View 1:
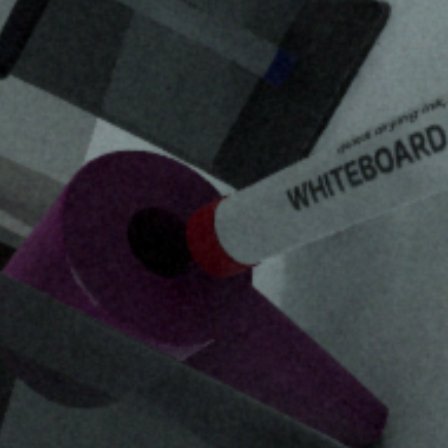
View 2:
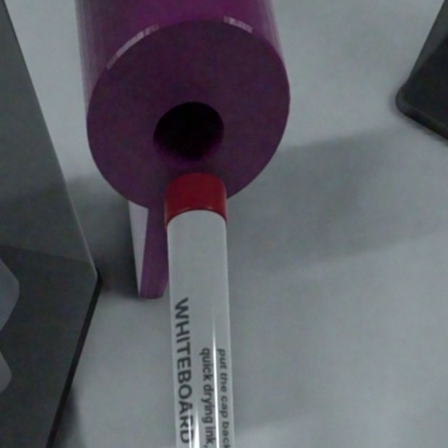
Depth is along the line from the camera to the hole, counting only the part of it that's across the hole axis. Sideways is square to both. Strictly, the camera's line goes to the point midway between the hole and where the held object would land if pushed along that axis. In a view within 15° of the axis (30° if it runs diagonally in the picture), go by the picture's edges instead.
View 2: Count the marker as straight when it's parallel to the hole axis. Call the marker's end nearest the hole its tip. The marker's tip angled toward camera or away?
toward
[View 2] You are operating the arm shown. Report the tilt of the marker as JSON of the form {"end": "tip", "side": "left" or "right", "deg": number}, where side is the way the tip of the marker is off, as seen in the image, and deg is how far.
{"end": "tip", "side": "right", "deg": 5.8}
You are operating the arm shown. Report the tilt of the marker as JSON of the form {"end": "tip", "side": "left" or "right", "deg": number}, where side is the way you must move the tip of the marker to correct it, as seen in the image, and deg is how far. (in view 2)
{"end": "tip", "side": "left", "deg": 5.8}
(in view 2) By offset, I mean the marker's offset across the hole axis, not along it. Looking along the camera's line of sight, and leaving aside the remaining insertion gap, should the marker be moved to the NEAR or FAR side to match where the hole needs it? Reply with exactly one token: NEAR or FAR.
NEAR
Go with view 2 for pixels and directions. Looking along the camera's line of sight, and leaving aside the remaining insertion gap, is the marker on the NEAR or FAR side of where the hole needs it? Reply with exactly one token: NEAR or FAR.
FAR
